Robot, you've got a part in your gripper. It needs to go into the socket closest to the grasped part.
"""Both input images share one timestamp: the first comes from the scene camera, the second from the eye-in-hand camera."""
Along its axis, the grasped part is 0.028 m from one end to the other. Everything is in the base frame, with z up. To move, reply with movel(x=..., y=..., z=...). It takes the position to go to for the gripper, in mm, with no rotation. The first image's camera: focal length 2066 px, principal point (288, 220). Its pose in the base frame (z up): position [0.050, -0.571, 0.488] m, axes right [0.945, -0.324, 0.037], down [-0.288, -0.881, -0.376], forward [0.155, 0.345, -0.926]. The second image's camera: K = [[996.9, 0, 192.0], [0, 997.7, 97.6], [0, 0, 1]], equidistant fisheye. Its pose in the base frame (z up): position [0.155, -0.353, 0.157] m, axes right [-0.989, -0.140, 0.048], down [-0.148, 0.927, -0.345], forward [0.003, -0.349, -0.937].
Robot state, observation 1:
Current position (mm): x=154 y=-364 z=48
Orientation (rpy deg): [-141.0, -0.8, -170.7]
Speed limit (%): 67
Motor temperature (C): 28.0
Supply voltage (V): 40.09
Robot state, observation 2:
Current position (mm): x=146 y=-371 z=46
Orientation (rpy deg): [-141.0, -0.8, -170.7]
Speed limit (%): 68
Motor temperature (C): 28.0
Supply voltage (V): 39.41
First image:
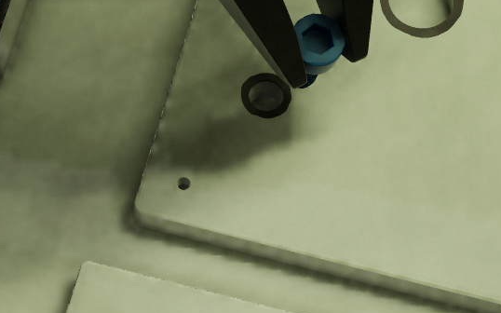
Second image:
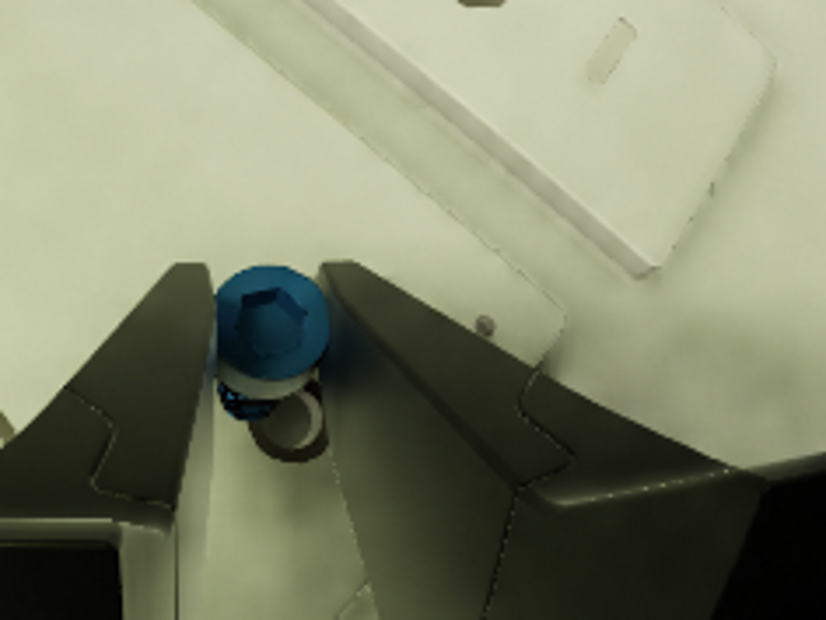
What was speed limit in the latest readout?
68%
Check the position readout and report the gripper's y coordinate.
-371 mm
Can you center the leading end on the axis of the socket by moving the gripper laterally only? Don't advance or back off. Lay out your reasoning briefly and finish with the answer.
Now at x=146 y=-371 z=46
Move by x=-8 y=2 z=0
x: 146 - 8 = 138
y: -371 + 2 = -369
z: 46 + 0 = 46
=> movel(x=138, y=-369, z=46)
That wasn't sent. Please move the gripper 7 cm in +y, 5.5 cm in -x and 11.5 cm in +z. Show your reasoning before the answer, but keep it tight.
Now at x=146 y=-371 z=46
Move by x=-55 y=70 z=115
x: 146 - 55 = 91
y: -371 + 70 = -301
z: 46 + 115 = 161
=> movel(x=91, y=-301, z=161)
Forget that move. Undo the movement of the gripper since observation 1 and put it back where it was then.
movel(x=154, y=-364, z=48)
